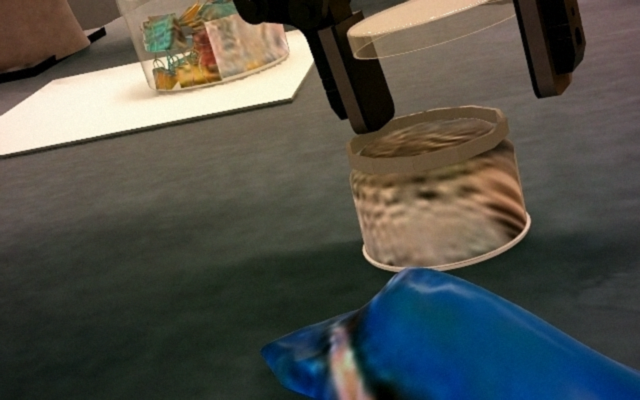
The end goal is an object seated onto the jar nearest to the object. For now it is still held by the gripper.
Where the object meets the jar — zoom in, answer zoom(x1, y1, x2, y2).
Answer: zoom(240, 0, 580, 340)
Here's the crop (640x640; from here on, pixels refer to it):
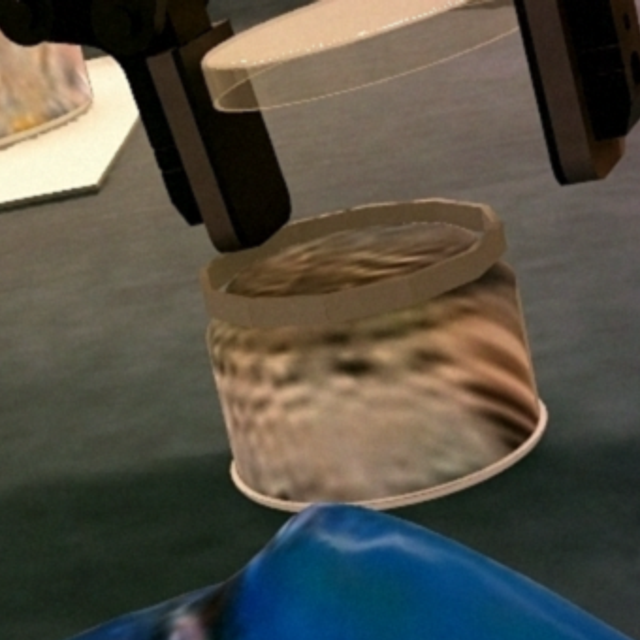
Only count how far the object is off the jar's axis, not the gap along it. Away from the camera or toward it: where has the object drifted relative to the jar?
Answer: Away from it
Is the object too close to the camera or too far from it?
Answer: Too far
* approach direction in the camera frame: [0.22, 0.93, 0.30]
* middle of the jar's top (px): (347, 247)
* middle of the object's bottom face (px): (379, 52)
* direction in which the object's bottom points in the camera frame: [0.31, 0.92, 0.26]
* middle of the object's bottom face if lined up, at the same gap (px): (312, 78)
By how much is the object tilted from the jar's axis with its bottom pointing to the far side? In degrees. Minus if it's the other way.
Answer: -2
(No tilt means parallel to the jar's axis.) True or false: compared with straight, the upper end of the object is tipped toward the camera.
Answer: False
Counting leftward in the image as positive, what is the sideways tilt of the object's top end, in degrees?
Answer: 5°
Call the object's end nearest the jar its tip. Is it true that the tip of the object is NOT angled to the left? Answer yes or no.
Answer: yes
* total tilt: 5 degrees
